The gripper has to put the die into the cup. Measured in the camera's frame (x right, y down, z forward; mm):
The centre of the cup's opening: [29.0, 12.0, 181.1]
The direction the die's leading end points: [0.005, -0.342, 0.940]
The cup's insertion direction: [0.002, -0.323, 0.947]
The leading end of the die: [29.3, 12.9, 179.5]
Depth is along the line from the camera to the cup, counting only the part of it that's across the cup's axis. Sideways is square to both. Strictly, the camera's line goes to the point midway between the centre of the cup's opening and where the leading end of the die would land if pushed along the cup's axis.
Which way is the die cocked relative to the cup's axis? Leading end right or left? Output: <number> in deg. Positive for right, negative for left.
+0.7

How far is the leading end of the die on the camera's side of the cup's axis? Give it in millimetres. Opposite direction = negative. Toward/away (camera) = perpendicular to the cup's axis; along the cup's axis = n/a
-0.4

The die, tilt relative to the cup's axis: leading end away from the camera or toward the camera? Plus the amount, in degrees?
toward, 1.0°
